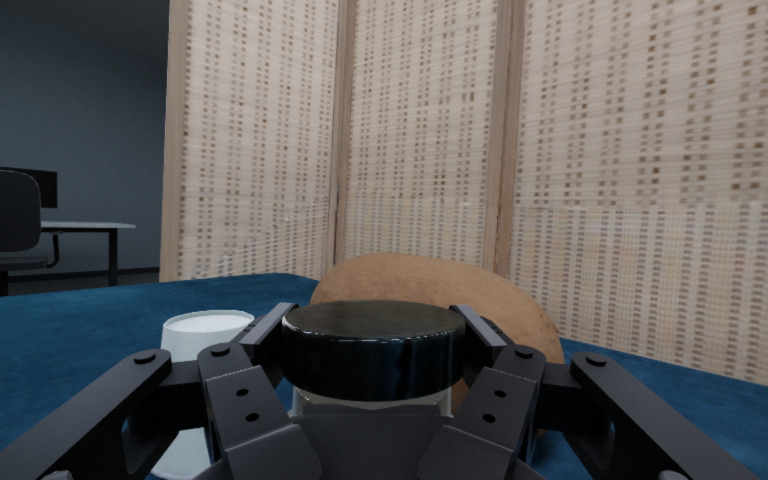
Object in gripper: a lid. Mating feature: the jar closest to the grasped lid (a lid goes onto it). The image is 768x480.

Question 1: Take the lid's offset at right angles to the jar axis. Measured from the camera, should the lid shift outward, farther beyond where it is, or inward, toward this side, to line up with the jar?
Outward
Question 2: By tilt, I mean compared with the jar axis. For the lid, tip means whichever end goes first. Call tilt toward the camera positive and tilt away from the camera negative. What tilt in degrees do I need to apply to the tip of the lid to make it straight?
-3°
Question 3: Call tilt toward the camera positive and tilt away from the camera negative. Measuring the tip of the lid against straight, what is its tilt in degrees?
+3°
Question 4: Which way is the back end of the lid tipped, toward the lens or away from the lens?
Away from the lens
